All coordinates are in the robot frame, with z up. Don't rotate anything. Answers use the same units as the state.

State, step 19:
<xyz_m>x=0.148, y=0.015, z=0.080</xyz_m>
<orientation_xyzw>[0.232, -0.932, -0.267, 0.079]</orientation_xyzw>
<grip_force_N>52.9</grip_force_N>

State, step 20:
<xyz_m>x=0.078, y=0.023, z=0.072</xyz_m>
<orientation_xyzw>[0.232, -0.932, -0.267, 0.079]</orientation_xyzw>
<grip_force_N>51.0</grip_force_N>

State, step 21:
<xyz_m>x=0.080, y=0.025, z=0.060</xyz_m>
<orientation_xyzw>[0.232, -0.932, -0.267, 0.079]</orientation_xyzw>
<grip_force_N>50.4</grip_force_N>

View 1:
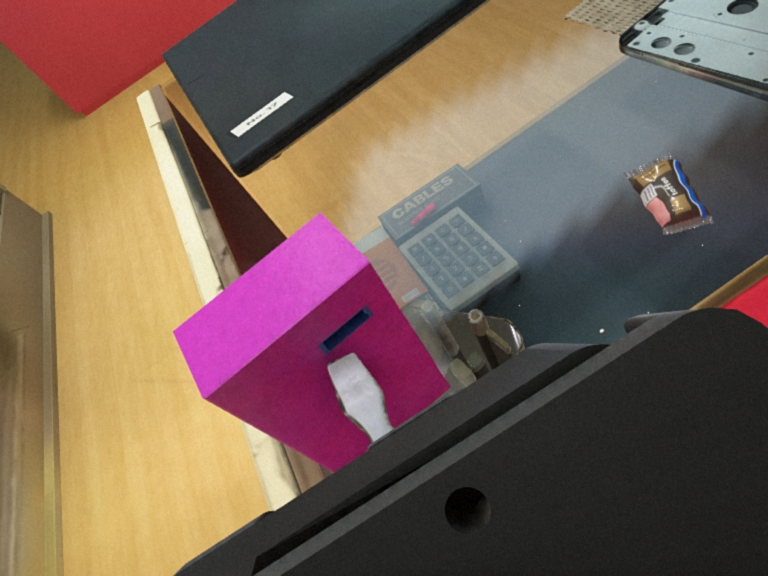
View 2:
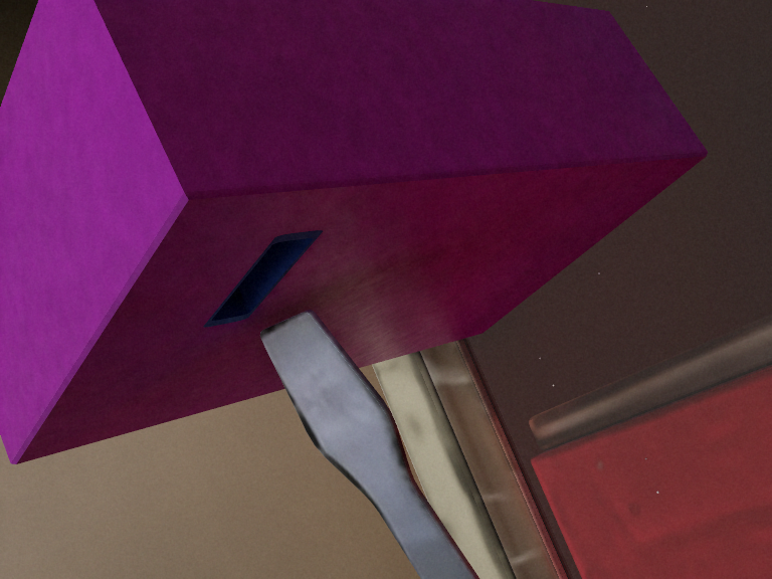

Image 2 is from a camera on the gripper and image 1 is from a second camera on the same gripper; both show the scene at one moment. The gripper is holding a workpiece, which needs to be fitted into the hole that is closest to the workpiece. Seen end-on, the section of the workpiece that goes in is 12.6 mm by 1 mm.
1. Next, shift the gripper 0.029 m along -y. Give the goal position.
x=0.080, y=-0.004, z=0.060

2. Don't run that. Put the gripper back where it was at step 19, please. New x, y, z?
x=0.148, y=0.015, z=0.080
